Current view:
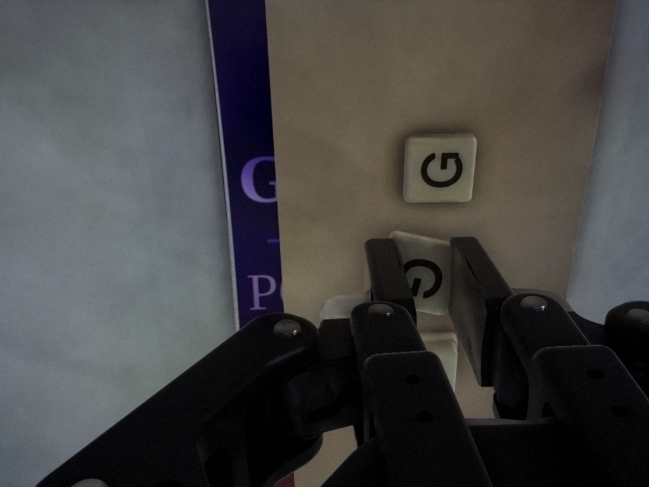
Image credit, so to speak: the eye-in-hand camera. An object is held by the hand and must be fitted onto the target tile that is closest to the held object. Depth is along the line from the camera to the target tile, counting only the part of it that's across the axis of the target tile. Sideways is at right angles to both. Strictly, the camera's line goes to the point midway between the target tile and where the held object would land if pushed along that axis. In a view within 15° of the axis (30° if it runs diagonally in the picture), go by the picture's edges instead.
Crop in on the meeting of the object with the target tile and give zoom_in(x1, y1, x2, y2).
zoom_in(240, 110, 510, 380)
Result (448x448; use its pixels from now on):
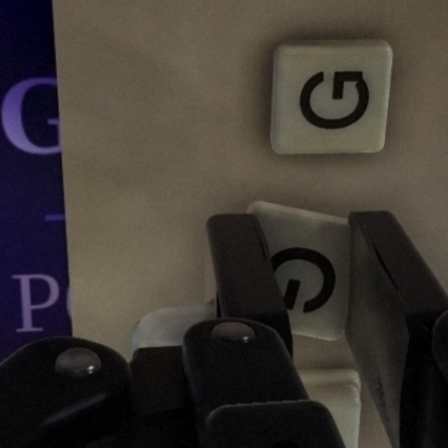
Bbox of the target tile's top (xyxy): [271, 45, 395, 156]
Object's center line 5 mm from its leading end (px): (298, 277)

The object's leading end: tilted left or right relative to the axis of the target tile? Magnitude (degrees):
Left, 4.6°

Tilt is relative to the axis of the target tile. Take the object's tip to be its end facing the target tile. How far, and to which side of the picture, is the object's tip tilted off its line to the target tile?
4.6° to the left
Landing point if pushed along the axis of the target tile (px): (278, 213)
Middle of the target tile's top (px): (332, 102)
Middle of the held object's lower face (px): (292, 266)
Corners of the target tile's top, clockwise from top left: (276, 47), (395, 45), (385, 154), (271, 156)

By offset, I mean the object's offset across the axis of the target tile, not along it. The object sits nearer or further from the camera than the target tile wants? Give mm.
Further, 16.4 mm.

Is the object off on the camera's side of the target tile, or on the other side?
the other side
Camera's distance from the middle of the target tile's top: 18.8 cm
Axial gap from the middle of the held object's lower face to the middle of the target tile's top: 18.9 mm

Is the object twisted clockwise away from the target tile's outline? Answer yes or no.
Yes
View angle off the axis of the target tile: 23.5°

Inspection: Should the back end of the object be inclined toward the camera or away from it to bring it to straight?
The back end should be inclined 8.9° away from the camera.

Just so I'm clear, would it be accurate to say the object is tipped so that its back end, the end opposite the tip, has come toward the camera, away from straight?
Yes
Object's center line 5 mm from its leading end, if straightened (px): (297, 282)

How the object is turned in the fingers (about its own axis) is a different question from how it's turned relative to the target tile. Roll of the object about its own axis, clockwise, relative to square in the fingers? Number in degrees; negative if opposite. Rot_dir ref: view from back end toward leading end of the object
14.2
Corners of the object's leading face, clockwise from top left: (249, 197), (366, 222), (334, 332), (220, 309)
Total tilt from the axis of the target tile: 10.0°
